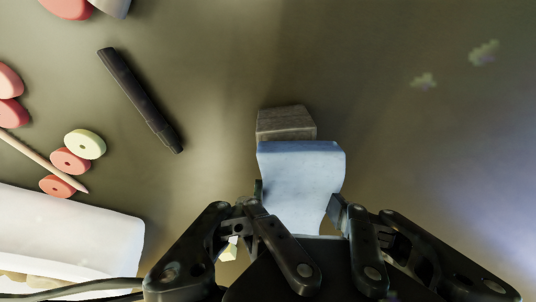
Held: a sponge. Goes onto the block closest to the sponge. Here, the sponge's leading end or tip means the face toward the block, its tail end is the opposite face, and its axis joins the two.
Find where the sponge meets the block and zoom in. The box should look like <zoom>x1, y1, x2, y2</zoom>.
<zoom>180, 90, 380, 290</zoom>
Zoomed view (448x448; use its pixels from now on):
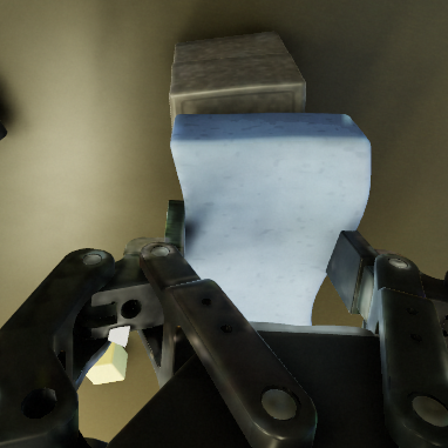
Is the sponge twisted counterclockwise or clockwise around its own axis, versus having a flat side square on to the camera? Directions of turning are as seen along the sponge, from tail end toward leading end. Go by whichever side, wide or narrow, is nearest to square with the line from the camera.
clockwise
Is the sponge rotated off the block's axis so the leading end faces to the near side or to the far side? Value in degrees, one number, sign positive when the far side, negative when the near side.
3
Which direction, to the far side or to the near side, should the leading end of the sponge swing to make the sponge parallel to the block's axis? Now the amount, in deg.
3 deg to the near side
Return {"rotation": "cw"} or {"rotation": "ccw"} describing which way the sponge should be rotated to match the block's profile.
{"rotation": "ccw"}
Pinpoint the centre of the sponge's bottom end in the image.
(249, 224)
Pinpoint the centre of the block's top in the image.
(242, 213)
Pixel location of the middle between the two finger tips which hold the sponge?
(250, 223)
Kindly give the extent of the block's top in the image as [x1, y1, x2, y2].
[166, 79, 308, 302]
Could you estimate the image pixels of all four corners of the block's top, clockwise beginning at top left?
(166, 92), (308, 79), (293, 296), (197, 302)
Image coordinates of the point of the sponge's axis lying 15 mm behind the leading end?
(254, 251)
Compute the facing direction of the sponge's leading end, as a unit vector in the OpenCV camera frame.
[-0.01, -0.51, 0.86]
